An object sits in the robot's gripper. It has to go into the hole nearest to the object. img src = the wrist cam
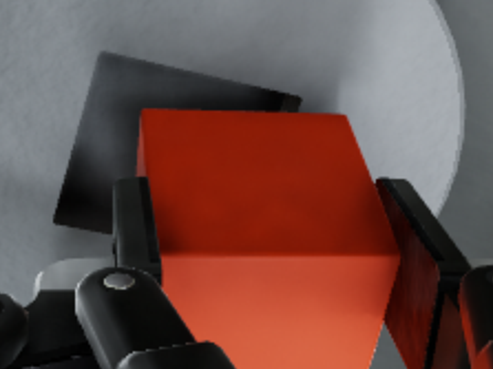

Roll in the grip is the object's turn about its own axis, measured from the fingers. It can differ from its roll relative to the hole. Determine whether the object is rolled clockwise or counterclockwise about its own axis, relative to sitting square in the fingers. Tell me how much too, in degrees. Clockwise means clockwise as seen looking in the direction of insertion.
1° clockwise
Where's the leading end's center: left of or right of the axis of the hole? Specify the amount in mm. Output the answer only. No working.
12 mm right
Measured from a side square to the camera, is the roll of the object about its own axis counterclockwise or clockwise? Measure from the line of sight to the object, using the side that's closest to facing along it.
clockwise
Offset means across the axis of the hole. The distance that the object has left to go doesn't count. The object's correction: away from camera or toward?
Toward the camera.
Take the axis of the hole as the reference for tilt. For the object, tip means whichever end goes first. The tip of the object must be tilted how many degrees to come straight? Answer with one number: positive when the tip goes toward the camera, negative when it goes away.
-6°
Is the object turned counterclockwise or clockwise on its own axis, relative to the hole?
counterclockwise
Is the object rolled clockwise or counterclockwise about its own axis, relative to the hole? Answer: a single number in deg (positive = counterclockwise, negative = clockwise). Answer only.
12
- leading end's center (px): [232, 190]
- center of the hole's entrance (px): [173, 162]
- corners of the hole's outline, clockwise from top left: [99, 50], [303, 97], [237, 259], [51, 223]
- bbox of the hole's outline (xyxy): [51, 50, 303, 259]
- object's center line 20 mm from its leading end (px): [245, 252]
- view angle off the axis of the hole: 33°
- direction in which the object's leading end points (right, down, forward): [-0.06, -0.57, 0.82]
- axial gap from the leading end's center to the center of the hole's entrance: 5 mm
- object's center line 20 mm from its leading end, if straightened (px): [245, 245]
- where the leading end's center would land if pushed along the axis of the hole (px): [230, 178]
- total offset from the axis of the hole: 14 mm
